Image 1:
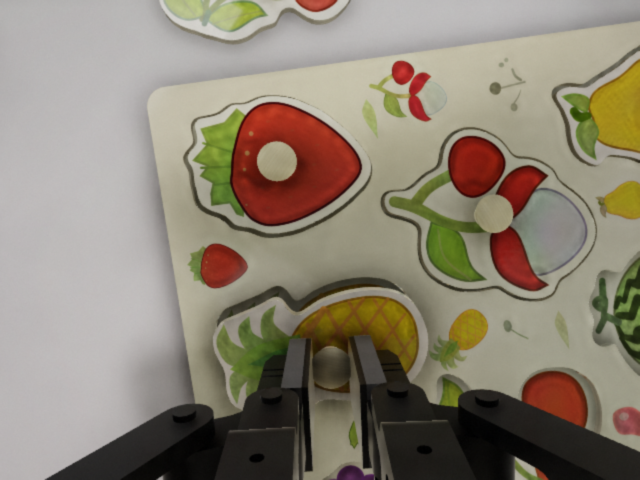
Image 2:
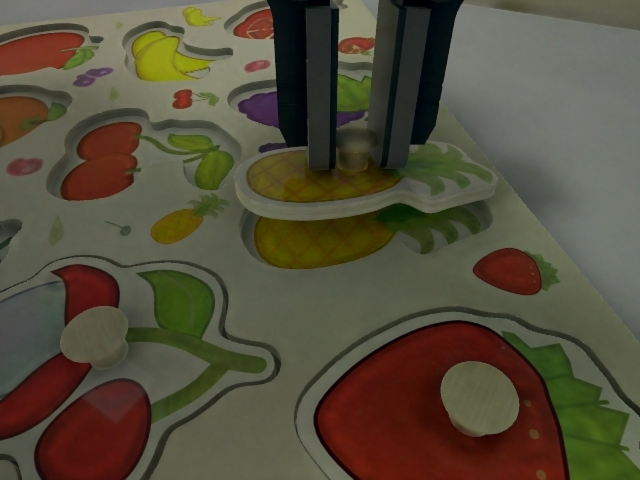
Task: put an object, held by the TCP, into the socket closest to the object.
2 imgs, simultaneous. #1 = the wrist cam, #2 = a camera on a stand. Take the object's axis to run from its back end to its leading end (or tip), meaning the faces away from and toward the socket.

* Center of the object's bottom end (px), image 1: (322, 346)
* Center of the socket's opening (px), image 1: (320, 340)
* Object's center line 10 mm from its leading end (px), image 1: (323, 358)
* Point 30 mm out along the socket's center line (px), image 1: (327, 358)
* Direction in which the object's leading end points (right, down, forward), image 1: [-0.01, -0.17, 0.99]
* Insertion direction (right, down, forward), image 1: [-0.07, 0.03, 1.00]
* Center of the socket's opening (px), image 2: (361, 209)
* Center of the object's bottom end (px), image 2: (361, 182)
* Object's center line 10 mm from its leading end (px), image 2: (364, 147)
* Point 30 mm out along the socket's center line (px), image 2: (364, 114)
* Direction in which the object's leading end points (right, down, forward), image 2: [-0.01, 0.83, 0.56]
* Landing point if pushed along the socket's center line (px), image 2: (360, 209)
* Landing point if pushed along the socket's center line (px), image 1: (320, 341)
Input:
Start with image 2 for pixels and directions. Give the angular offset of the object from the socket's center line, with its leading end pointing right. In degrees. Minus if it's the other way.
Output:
-1.8
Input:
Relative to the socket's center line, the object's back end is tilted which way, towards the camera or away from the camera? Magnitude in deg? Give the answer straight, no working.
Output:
Away, 11.8°
